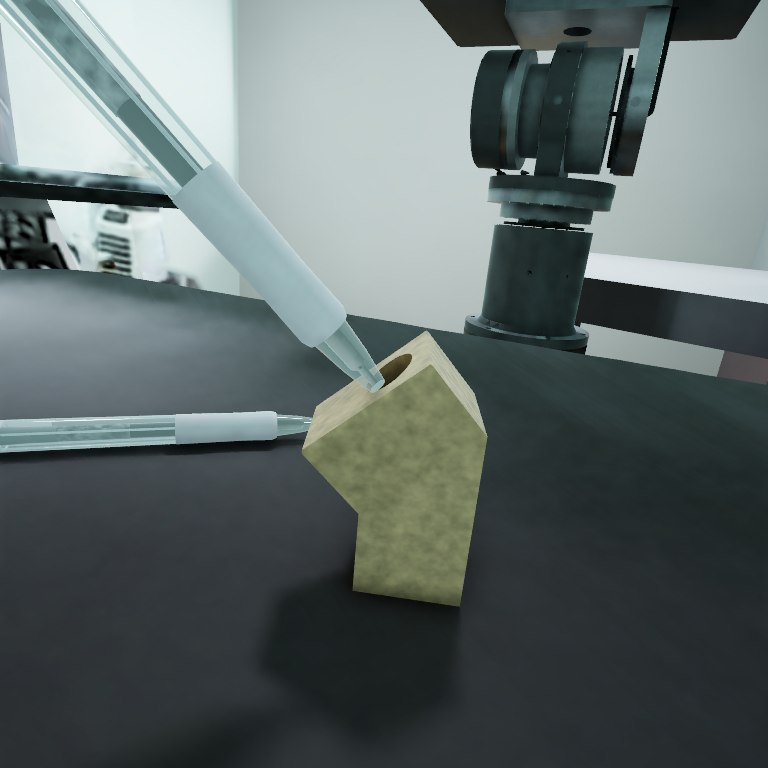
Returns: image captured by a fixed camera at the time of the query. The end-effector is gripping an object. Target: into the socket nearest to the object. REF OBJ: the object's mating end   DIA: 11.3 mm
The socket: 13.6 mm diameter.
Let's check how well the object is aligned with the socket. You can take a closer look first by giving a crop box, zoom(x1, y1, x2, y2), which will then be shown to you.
zoom(190, 240, 430, 480)
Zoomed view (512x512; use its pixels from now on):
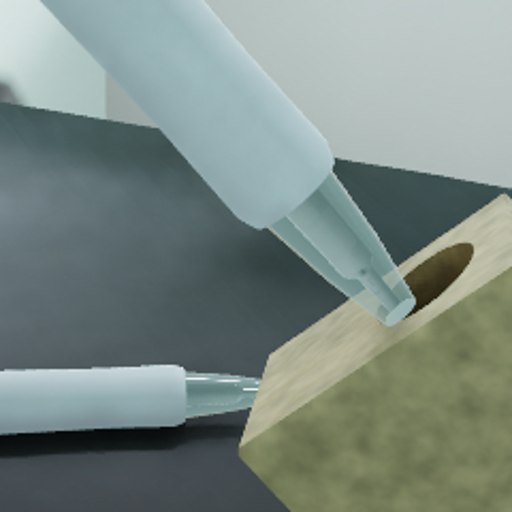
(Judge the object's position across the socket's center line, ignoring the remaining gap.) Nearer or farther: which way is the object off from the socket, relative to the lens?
Nearer
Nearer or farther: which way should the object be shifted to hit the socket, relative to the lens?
Farther
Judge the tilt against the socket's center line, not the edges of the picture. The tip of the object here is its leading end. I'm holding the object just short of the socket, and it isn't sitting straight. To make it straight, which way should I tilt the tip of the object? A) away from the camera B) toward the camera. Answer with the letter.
B
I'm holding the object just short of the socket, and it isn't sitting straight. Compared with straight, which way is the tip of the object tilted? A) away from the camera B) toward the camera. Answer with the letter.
A
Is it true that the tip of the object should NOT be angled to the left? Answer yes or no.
no
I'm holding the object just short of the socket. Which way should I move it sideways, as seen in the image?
Right.
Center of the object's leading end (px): (400, 311)
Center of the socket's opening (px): (424, 282)
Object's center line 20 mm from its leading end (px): (275, 171)
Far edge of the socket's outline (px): (412, 269)
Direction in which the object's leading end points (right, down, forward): [0.62, 0.70, 0.35]
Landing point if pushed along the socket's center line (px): (405, 318)
